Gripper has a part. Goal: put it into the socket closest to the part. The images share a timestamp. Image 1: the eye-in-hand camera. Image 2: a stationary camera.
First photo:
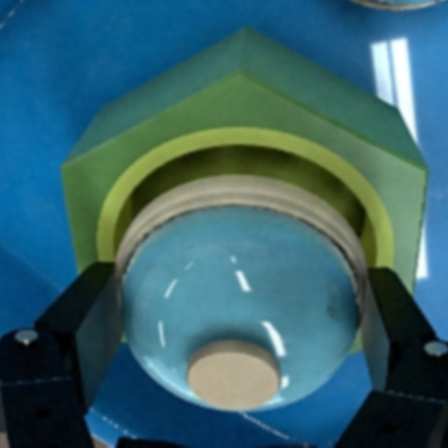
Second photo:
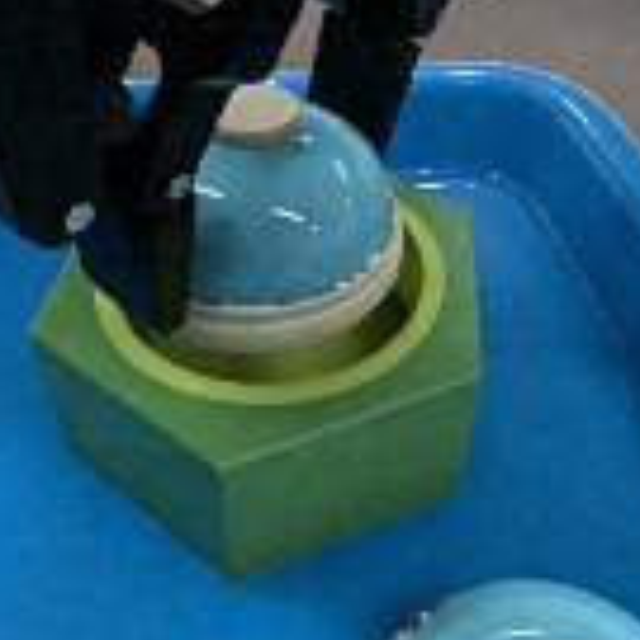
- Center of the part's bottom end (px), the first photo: (242, 279)
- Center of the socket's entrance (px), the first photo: (243, 262)
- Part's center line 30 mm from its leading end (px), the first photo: (235, 355)
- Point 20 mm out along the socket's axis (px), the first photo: (240, 310)
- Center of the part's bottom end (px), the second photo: (258, 248)
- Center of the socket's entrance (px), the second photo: (271, 262)
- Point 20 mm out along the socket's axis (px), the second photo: (268, 195)
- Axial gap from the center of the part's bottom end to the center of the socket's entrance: 2 mm
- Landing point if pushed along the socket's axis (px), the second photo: (258, 254)
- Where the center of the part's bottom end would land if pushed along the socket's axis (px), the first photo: (242, 275)
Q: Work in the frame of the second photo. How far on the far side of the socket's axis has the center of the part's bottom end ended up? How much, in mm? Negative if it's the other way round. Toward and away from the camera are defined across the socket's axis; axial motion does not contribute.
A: 3
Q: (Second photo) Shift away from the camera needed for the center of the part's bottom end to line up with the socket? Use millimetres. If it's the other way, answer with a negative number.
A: -3
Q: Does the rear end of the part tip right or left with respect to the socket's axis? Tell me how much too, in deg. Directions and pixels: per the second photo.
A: 0°
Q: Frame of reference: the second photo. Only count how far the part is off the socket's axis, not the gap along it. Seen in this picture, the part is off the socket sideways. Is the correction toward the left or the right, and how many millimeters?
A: Toward the right, 3 mm
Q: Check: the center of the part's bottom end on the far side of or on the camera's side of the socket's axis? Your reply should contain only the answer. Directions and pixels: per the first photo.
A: Far side
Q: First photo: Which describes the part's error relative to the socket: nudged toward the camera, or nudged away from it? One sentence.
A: It's nudged away from the camera.
